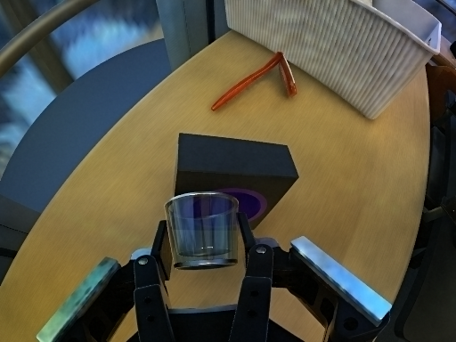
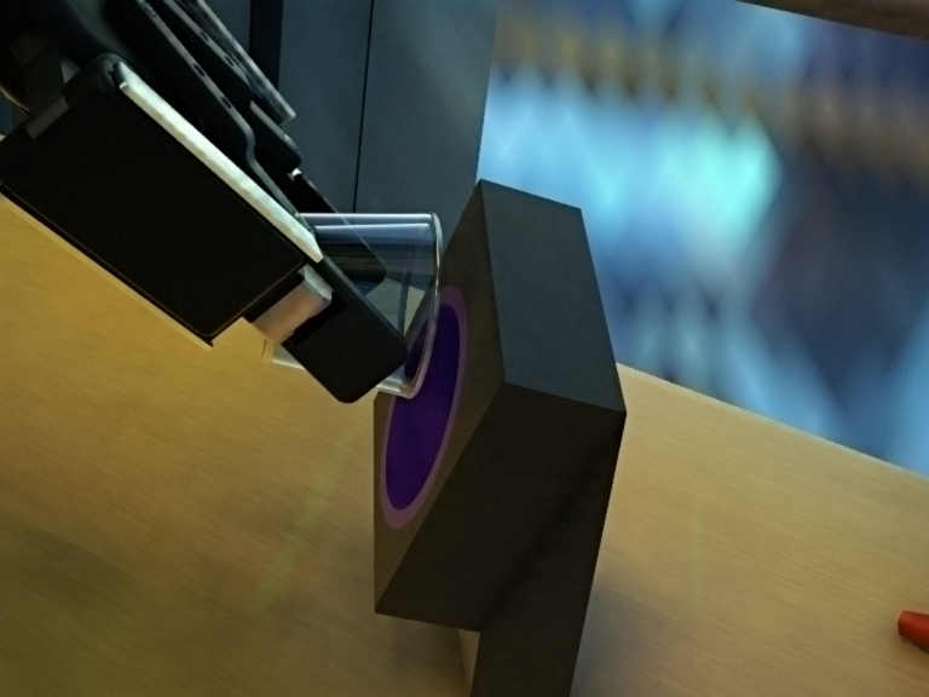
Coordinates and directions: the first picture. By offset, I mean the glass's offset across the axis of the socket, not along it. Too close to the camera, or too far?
Too close.
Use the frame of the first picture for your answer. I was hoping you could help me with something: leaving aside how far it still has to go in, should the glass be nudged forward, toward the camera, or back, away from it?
back
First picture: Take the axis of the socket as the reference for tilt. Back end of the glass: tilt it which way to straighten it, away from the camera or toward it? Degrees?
Toward the camera, 8°
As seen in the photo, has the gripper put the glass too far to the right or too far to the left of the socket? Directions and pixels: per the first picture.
It has put it too far to the left.
